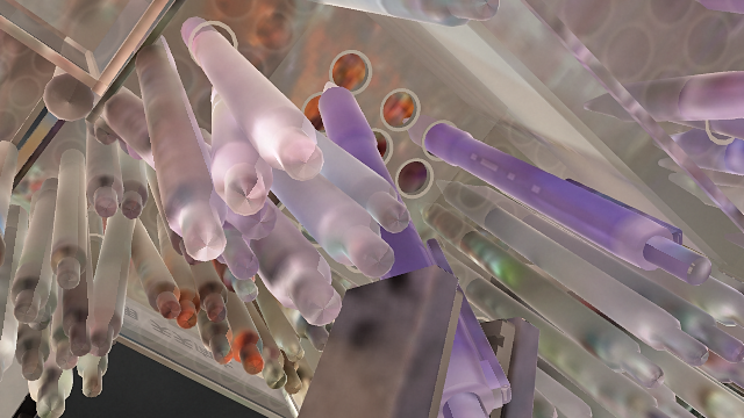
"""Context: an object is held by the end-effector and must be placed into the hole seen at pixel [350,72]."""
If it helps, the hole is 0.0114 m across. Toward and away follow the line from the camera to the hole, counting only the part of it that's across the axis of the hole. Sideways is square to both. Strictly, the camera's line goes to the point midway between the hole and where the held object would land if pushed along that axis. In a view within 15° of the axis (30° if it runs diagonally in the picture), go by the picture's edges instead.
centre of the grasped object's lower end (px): [328, 83]
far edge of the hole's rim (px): [366, 81]
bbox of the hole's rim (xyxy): [332, 53, 368, 91]
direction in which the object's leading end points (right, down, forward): [-0.19, -0.49, 0.85]
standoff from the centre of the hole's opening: 3.7 mm
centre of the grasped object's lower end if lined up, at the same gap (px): [354, 74]
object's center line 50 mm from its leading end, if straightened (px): [392, 119]
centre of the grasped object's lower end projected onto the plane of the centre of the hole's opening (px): [324, 81]
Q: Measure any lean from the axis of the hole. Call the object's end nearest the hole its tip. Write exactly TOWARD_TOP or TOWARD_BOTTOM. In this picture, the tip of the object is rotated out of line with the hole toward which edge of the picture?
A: TOWARD_TOP
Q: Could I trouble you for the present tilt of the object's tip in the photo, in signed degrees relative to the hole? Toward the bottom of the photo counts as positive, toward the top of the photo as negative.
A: -14°
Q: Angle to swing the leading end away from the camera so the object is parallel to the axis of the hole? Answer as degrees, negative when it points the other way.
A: -3
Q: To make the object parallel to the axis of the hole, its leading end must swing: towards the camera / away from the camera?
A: towards
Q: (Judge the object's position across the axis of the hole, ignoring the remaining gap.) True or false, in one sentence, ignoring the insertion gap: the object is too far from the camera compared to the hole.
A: False, it is not too far from the camera.
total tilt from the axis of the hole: 14°
